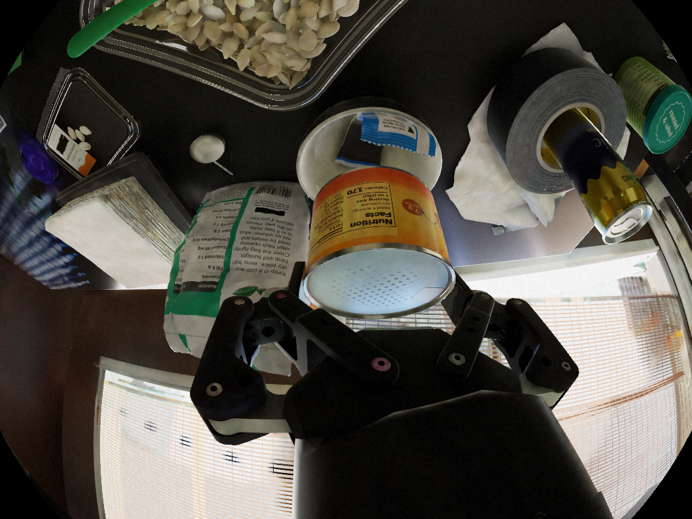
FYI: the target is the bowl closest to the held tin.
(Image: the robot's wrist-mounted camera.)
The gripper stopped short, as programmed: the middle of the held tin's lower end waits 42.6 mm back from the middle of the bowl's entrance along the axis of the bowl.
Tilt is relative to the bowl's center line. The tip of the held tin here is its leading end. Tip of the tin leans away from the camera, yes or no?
Yes
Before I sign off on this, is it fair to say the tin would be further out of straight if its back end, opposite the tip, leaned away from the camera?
No
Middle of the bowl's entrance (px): [370, 173]
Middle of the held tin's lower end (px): [374, 214]
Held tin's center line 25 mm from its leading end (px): [376, 243]
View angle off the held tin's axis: 47°
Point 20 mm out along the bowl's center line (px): [372, 190]
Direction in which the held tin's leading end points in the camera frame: [0.01, -0.84, 0.55]
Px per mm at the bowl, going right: 1.3
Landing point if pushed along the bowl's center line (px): [369, 173]
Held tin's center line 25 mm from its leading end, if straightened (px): [377, 245]
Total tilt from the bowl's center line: 4°
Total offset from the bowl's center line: 0.6 mm
